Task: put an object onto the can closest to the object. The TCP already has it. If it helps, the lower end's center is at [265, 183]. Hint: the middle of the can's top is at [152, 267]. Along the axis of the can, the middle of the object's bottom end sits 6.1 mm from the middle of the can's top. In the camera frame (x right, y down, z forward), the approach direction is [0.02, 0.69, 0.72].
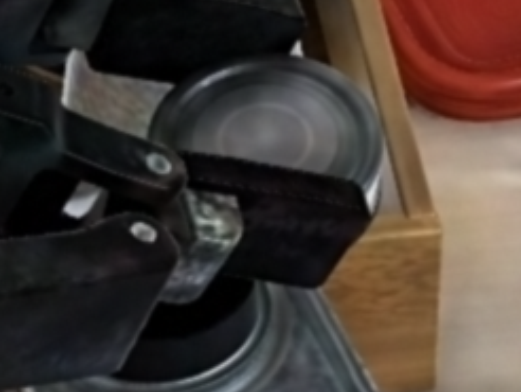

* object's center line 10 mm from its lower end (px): [264, 149]
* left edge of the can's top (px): [47, 269]
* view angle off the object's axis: 38.7 deg
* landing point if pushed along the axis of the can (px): [265, 207]
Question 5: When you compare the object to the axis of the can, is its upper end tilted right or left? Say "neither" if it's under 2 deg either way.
neither
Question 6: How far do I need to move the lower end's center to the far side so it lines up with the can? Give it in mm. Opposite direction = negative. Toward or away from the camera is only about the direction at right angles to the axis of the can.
-14.9
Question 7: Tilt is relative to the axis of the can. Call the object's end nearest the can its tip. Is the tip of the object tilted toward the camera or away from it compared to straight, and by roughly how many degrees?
Away from the camera, 7.1°
